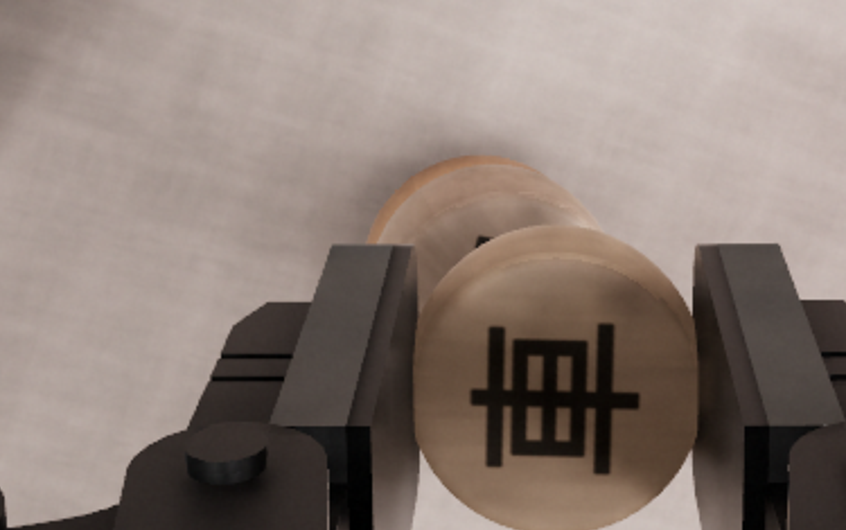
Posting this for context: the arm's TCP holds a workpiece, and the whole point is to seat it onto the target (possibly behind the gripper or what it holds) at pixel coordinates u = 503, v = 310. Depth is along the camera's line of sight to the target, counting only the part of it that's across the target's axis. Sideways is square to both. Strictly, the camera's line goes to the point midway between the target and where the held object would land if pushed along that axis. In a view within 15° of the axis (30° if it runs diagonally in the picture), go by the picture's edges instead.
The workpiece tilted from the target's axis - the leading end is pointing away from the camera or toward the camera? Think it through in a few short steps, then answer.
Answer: Leading end at [555, 357]
10 mm back along its center line: [555, 396]
If it were straight, that would be at [582, 405]
The difference has a component of 19.0 px toward the camera
At about 10.96 px/mm, that's 19.0 / 10.96 = 1.7 mm
Its tail end leans asin(1.7 / 10) = 10° that way, so its leading end points away from the camera
So: Away

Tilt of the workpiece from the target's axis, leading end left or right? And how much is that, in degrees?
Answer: Right, 9 deg

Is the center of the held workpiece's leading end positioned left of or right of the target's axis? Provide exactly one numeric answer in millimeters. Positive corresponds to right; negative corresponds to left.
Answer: 2.2

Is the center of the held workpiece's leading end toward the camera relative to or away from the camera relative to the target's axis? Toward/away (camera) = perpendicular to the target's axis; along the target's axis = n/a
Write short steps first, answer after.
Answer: Leading end at [555, 357], target at [503, 310]
Gap along the axis ≈ 22.3 mm
Pushed straight on, it lands at [506, 268]
Its miss has a component of 35.5 px toward the camera
Scale that way ≈ 9.3 px/mm
Offset = 35.5 / 9.3 = 3.8 mm
So: Toward
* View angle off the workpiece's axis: 18 deg
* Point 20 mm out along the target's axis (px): [546, 393]
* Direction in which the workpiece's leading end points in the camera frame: [0.00, -0.14, 0.99]
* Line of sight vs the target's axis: 24 deg
